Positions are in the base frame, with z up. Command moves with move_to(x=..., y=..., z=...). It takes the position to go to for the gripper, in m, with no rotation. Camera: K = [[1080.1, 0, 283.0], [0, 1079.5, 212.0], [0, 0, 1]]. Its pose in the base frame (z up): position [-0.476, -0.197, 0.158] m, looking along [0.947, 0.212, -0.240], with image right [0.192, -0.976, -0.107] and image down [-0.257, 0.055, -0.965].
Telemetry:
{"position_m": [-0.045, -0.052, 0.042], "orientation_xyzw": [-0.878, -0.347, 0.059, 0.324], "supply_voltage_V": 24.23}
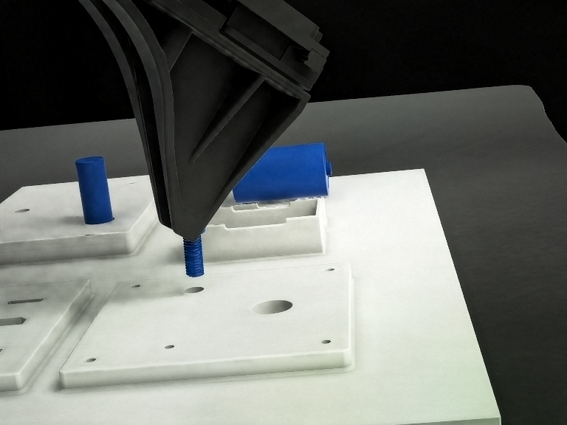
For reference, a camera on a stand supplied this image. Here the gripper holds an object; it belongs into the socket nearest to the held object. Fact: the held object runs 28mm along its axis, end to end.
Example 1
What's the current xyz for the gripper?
[-0.045, -0.052, 0.042]

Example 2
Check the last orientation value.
[-0.878, -0.347, 0.059, 0.324]
